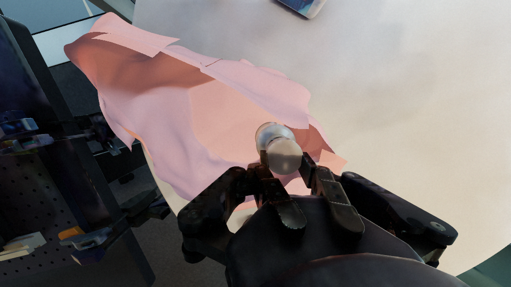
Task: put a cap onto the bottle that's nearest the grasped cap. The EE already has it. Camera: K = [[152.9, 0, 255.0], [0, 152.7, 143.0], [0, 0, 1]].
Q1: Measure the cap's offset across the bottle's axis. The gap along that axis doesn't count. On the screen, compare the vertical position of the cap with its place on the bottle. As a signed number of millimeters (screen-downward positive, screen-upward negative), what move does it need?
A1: -2.5 mm
